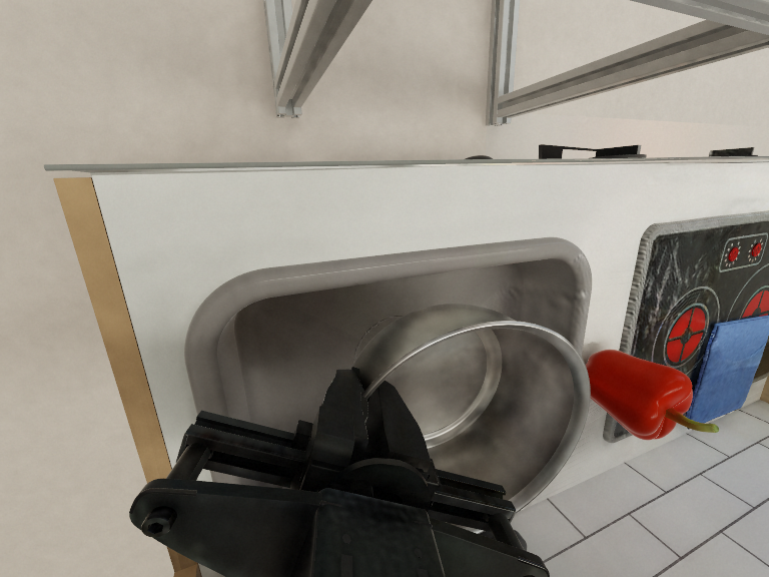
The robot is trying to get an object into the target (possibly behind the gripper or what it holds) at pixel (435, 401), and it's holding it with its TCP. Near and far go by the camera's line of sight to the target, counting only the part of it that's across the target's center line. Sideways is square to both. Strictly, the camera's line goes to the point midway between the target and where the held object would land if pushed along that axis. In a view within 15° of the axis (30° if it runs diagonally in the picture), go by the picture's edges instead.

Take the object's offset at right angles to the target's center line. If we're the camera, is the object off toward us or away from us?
toward us
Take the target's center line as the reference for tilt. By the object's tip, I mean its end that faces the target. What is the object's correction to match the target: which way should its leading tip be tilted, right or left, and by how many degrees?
Left, 5.3 degrees
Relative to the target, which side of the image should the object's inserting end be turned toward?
Left
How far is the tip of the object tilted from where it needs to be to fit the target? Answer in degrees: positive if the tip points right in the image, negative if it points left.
+5.3°
